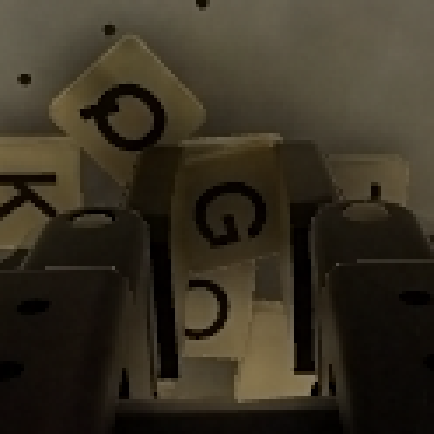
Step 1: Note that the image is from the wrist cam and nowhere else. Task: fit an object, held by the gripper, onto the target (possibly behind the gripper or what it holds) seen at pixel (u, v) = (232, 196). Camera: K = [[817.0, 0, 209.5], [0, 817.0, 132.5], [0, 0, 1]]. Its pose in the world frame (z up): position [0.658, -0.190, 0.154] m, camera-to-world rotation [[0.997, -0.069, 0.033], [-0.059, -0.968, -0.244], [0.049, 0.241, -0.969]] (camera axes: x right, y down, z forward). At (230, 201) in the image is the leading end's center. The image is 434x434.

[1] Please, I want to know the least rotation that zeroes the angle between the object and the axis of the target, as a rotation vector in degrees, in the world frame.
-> [-2, 4, 0]
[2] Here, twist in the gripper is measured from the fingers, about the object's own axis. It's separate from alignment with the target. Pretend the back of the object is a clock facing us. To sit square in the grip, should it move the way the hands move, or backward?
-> It should move the way the hands move, 13°.
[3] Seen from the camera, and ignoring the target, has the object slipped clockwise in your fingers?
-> No
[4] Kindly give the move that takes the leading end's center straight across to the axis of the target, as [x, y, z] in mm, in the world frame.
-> [0.4, 0.4, 0.0]
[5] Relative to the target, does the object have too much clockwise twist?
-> No.
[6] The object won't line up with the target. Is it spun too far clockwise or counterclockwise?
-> It's spun 12° too far counterclockwise.
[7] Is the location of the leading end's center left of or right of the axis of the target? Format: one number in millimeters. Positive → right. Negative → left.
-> -0.4
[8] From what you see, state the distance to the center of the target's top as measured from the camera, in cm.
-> 13.7 cm
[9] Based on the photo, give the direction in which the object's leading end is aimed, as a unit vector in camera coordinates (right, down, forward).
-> [0.01, -0.27, 0.96]
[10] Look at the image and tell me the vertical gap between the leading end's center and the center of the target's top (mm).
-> 1.3 mm
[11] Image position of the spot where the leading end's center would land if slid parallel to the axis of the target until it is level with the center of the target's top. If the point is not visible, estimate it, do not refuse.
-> (230, 199)
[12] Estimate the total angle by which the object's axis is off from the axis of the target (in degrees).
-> 4 deg
